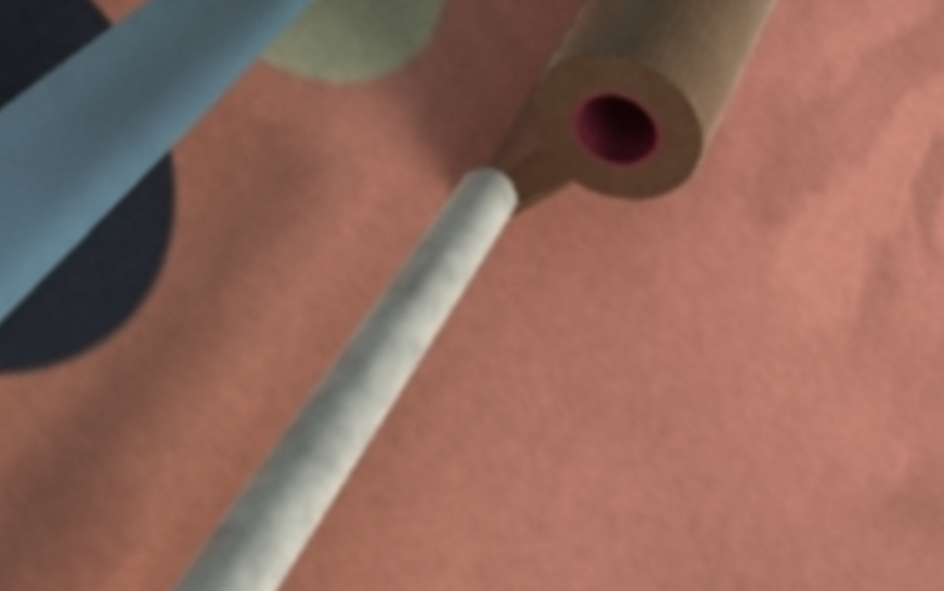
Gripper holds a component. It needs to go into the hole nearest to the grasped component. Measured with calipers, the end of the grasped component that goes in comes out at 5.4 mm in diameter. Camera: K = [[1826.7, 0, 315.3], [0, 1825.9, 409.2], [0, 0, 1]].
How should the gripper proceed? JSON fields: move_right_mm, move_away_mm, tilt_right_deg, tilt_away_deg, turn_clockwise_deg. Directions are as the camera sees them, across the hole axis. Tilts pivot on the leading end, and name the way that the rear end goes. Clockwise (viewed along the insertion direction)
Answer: {"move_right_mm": 6.4, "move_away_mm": -4.4, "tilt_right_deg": 3, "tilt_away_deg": 0, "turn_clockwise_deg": 0}
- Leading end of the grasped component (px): (493, 186)
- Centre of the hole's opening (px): (616, 130)
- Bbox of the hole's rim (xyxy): [576, 95, 657, 163]
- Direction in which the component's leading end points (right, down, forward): [0.45, -0.66, 0.60]
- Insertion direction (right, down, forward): [0.40, -0.68, 0.61]
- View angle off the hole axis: 41°

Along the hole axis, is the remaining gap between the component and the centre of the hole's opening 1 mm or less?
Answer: No
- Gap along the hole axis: 7.5 mm
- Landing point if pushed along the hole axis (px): (525, 130)
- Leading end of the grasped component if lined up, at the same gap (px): (586, 188)
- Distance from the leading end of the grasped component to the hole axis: 7.8 mm
